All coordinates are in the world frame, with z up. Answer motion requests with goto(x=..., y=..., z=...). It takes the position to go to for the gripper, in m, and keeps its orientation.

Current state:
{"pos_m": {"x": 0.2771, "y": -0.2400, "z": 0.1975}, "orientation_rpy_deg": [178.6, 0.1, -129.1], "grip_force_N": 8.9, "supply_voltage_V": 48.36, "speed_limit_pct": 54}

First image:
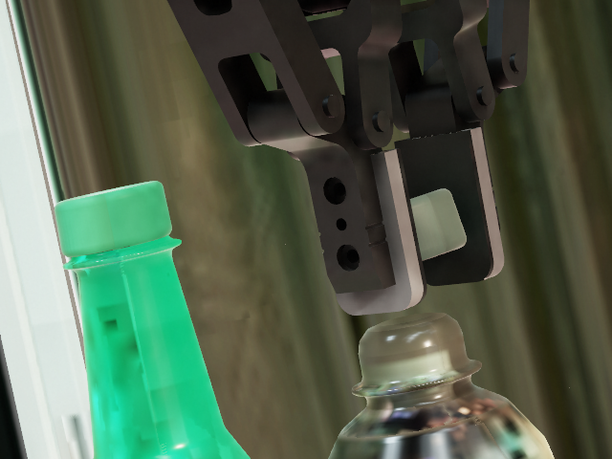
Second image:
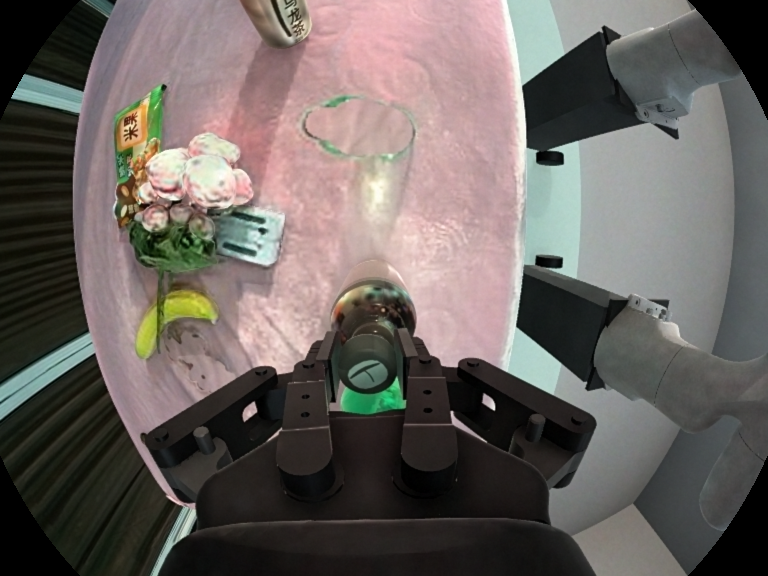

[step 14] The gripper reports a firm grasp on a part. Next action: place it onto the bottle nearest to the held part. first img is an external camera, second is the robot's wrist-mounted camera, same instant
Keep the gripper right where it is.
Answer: goto(x=0.2771, y=-0.2400, z=0.1975)
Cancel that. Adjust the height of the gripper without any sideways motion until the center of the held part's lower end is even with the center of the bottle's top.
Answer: goto(x=0.2771, y=-0.2400, z=0.1847)
